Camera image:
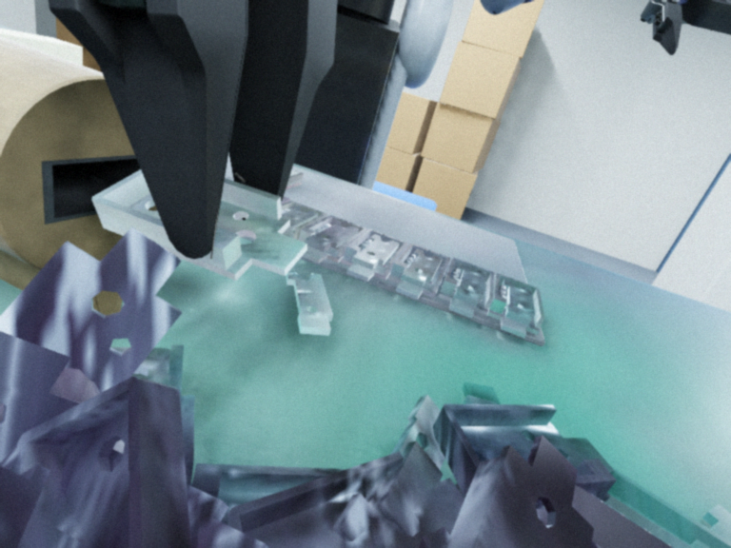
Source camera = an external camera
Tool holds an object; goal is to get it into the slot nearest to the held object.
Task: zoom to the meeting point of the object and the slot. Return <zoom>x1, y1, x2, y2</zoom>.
<zoom>0, 0, 410, 410</zoom>
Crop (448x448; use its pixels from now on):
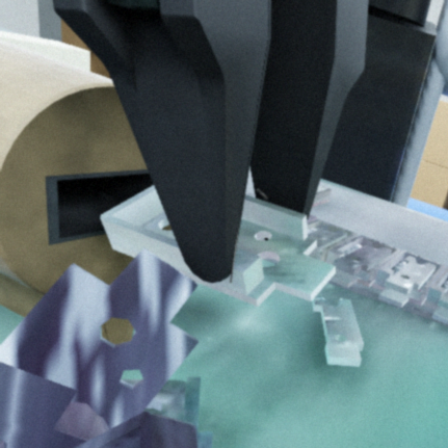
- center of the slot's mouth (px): (118, 202)
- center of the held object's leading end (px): (145, 207)
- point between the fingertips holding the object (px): (252, 265)
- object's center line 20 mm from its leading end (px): (234, 240)
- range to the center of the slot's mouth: 10.2 cm
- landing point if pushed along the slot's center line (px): (120, 197)
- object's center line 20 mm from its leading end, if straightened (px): (232, 245)
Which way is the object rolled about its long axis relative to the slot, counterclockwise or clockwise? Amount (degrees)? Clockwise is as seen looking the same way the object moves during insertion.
counterclockwise, 20°
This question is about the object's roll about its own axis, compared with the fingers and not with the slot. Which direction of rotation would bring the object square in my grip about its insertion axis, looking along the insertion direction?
Clockwise
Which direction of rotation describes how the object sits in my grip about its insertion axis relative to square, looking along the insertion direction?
Counterclockwise
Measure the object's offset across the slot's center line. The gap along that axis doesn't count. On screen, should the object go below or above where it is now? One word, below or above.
below
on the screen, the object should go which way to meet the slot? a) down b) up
a
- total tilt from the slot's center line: 3°
